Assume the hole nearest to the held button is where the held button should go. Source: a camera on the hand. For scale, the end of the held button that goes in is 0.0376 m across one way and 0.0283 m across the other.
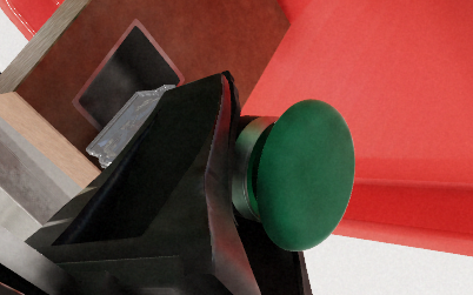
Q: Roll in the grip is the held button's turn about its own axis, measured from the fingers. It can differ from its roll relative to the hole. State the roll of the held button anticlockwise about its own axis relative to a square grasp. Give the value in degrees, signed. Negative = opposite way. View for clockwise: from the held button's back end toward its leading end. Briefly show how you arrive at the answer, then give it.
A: Across its leading end, its midline runs from [107, 177] to [156, 118]
Square in the fingers, that would run from [110, 180] to [153, 115]
So it's rolled about 7° clockwise
So: -7
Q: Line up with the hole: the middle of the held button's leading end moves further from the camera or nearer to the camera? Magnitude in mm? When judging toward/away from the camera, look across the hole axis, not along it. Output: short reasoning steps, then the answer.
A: Leading end at [132, 147], hole at [133, 89]
Gap along the axis ≈ 1.6 mm
Pushed straight in, it lands at [130, 146]
Its miss has a component of 6.1 px nearer to the camera
Scale that way ≈ 2.18 px/mm
Offset = 6.1 / 2.18 = 2.8 mm
So: Further, 2.8 mm
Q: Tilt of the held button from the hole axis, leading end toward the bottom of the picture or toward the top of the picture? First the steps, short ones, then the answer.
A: Leading end at [132, 147]
50 mm back along its center line: [240, 164]
If it were straight, that would be at [238, 150]
The difference has a component of 13.7 px toward the bottom of the picture
At about 3.55 px/mm, that's 13.7 / 3.55 = 3.9 mm
Its back end leans asin(3.9 / 50) = 4° that way, so its leading end points toward the top of the picture
So: Up
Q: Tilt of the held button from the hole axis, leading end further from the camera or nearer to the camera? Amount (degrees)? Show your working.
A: If it were straight, the held button would be seen about 36° from end-on
It's seen about 38° from end-on
Its back end leans 38 - 36 = 2° further from the camera, so its leading end points nearer to the camera
So: Nearer, 2°
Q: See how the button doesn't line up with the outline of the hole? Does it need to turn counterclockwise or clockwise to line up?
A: counterclockwise
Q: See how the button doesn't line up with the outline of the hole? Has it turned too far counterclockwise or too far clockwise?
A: clockwise
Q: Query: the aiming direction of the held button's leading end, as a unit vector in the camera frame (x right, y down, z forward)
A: [-0.60, -0.10, 0.79]
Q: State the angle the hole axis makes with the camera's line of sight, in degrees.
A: 37°
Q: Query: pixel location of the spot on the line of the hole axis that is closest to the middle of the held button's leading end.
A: [135, 89]
